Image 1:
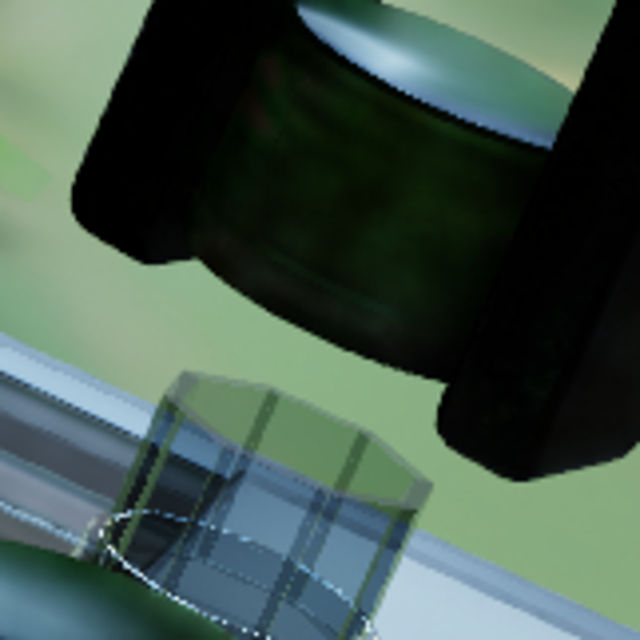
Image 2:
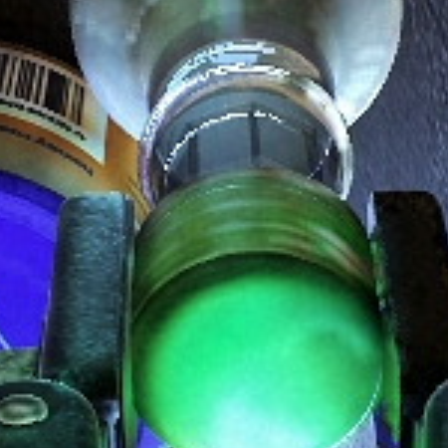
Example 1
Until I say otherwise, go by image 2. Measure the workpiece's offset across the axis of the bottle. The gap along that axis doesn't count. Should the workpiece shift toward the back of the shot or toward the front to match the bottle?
Toward the back
